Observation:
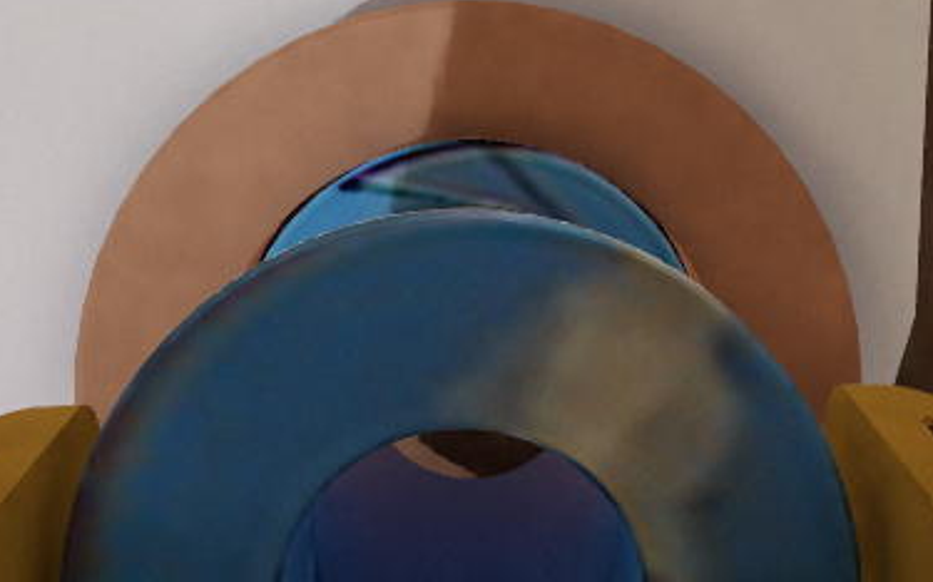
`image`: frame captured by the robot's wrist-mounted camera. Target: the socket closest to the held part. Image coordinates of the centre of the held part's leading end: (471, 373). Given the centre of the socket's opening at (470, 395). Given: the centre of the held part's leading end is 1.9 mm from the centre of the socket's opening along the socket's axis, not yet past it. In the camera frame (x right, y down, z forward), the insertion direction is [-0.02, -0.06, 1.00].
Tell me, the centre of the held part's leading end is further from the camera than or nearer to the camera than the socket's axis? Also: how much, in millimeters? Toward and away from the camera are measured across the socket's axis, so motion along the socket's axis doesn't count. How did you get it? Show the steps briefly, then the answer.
Leading end at (471, 373), socket at (470, 395)
Gap along the axis ≈ 1.9 mm
Pushed straight in, it lands at (471, 368)
Its miss has a component of 27.1 px nearer to the camera
Scale that way ≈ 8.33 px/mm
Offset = 27.1 / 8.33 = 3.3 mm
Final answer: Nearer, 3.3 mm
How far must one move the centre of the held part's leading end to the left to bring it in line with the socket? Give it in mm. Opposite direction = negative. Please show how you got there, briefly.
Leading end at (471, 373), socket at (470, 395)
Gap along the axis ≈ 1.9 mm
Pushed straight in, it lands at (471, 368)
Its miss has a component of 1.0 px to the right
Scale that way ≈ 8.49 px/mm
Offset = 1.0 / 8.49 = 0.1 mm
Final answer: 0.1
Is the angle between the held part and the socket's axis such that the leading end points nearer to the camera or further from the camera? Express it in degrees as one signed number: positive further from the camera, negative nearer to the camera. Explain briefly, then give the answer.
If it were straight, the held part would be seen about 17° from end-on
It's seen about 16° from end-on
Its tail end leans 17 - 16 = 1° nearer to the camera, so its leading end points further from the camera
Final answer: 1
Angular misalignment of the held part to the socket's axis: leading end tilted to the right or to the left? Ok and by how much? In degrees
0 degrees
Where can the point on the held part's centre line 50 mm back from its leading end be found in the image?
(464, 563)
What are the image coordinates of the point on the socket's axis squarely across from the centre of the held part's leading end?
(470, 401)
